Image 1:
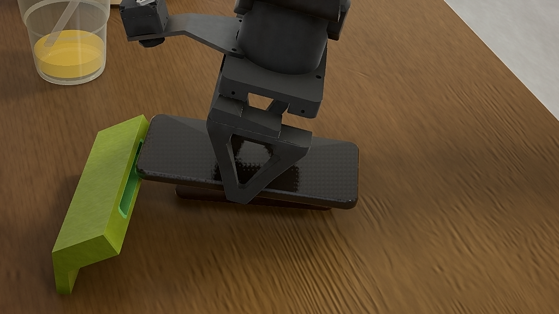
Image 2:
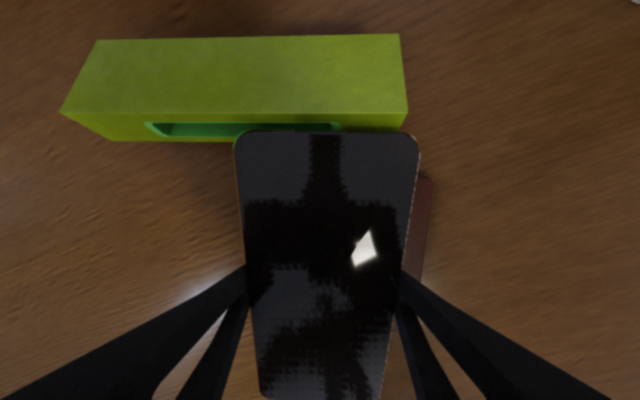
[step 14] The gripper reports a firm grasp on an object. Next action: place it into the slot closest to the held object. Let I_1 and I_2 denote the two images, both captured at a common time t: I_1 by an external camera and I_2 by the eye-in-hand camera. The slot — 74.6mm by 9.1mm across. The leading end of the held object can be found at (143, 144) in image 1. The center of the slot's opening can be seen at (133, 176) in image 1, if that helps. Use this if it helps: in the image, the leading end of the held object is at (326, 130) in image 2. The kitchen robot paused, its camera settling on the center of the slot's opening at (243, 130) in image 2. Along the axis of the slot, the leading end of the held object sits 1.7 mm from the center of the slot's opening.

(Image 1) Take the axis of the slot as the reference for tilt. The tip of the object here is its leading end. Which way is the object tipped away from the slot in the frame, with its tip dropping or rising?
rising
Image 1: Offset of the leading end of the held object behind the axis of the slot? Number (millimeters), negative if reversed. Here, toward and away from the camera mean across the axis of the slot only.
28.8
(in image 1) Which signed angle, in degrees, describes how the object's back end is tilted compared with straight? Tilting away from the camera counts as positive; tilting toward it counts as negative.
+18°
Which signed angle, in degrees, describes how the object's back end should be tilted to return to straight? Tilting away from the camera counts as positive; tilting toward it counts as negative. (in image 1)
-18°
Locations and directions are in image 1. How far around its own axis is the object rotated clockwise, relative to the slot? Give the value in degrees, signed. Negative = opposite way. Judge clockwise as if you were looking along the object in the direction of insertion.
2
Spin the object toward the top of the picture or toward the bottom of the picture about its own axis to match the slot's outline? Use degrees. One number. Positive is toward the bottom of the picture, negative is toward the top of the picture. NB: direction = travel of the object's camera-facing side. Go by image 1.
2
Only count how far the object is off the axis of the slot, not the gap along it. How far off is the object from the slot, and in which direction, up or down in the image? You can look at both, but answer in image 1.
19.2 mm up
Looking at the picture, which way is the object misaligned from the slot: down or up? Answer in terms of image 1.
Up
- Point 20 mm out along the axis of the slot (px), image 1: (158, 167)
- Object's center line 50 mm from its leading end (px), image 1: (212, 154)
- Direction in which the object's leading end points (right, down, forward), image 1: [-0.99, -0.15, -0.01]
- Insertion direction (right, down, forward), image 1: [-0.89, 0.32, 0.32]
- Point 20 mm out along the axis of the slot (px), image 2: (235, 174)
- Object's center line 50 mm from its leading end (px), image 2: (323, 243)
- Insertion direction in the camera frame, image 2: [0.04, -0.96, 0.29]
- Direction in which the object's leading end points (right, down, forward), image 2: [0.02, -0.96, -0.29]
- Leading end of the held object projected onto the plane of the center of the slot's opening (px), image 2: (326, 126)
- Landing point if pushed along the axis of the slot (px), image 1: (141, 144)
